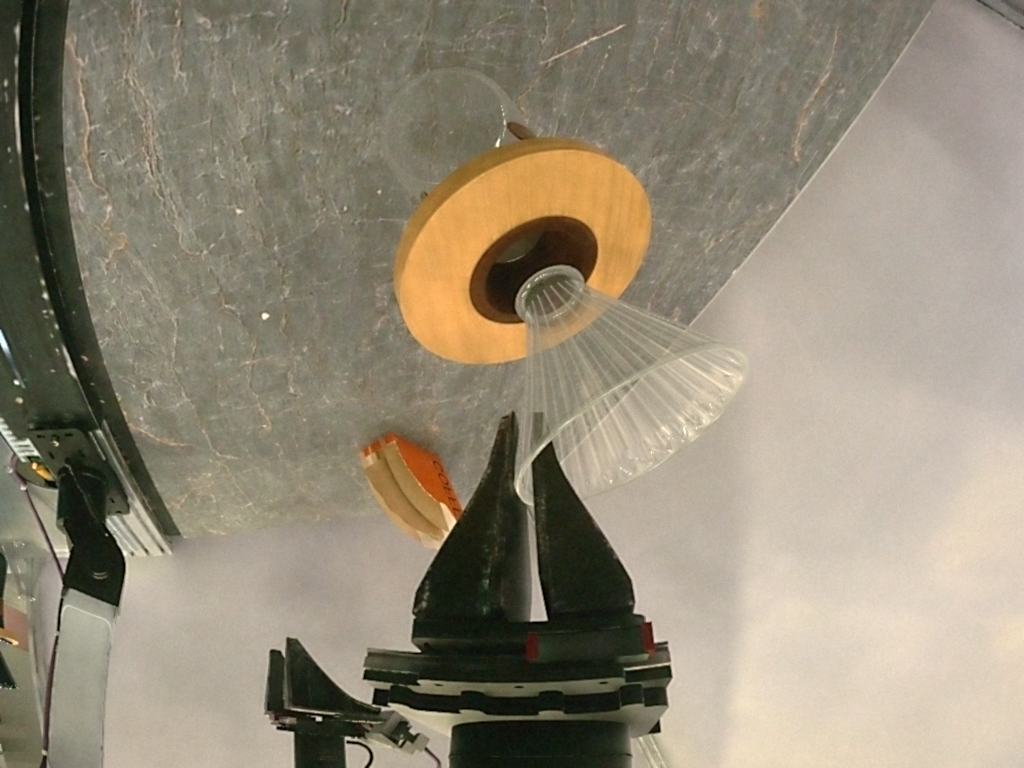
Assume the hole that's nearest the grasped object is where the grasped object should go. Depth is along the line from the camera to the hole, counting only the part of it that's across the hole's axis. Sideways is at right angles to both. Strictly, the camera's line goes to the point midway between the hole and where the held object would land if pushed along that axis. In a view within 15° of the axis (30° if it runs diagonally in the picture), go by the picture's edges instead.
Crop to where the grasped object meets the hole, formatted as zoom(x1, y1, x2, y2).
zoom(320, 130, 710, 520)
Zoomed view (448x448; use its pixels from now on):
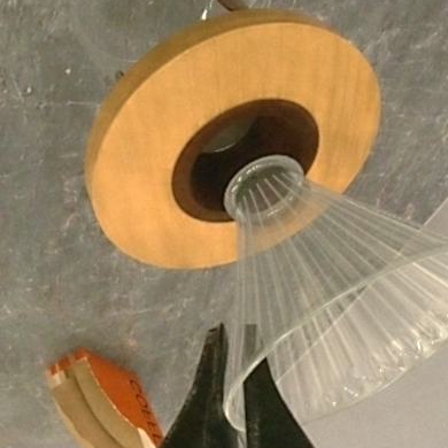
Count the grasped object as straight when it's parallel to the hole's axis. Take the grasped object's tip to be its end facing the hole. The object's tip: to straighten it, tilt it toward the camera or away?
Toward, by 3°.
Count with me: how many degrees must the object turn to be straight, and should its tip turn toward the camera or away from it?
3 degrees, toward the camera.
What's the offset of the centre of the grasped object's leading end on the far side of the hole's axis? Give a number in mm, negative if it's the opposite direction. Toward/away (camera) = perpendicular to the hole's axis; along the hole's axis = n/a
+10.9
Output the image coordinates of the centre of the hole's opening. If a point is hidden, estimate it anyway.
[248, 166]
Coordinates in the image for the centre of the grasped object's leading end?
[263, 188]
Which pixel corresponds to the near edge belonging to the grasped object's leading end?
[247, 163]
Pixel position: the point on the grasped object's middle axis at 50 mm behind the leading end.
[325, 284]
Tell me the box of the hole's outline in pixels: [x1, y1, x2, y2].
[191, 116, 302, 210]
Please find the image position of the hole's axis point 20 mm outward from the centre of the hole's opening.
[272, 202]
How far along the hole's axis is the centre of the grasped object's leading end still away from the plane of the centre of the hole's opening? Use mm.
4.3 mm
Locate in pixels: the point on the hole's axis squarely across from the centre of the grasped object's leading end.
[253, 173]
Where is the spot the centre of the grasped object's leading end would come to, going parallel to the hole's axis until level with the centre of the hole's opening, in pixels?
[258, 181]
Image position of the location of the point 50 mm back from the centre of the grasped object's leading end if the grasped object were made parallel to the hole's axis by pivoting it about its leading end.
[325, 287]
